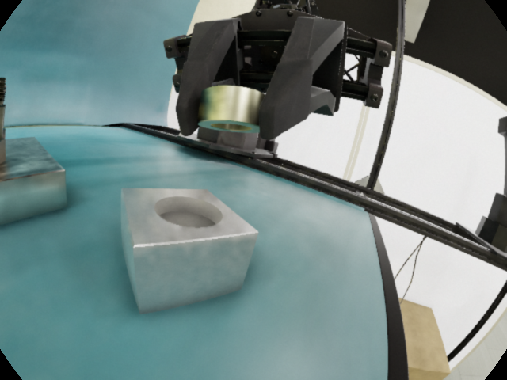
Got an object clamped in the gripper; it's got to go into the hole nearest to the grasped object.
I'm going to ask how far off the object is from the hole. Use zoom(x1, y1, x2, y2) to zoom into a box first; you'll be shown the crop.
zoom(110, 40, 330, 260)
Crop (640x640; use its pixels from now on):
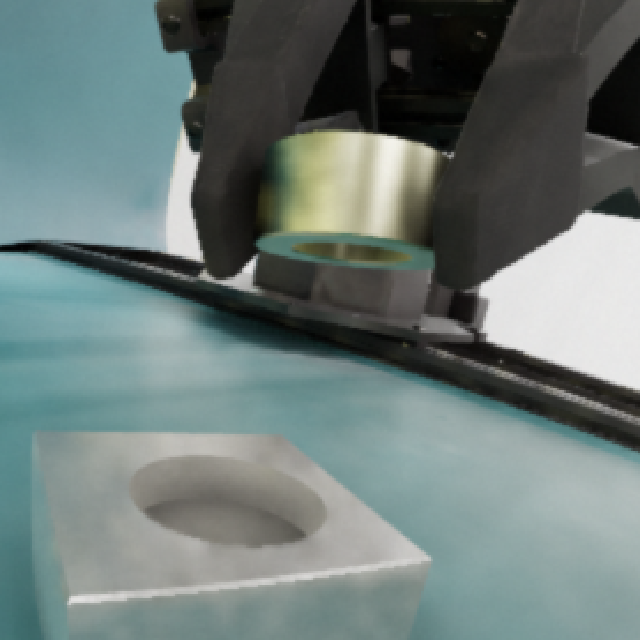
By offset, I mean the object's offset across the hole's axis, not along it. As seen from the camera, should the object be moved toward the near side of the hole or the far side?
near
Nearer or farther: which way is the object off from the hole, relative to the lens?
Farther
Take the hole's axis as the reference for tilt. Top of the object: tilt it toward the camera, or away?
Toward
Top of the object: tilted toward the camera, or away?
Away
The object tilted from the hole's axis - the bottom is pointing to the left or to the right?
right
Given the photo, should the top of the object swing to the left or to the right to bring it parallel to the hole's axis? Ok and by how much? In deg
7° right
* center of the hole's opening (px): (228, 494)
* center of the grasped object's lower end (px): (352, 254)
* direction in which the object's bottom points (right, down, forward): [-0.10, 0.98, 0.14]
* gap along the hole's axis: 34.1 mm
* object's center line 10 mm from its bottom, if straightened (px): (371, 177)
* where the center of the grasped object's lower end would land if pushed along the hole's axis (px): (298, 502)
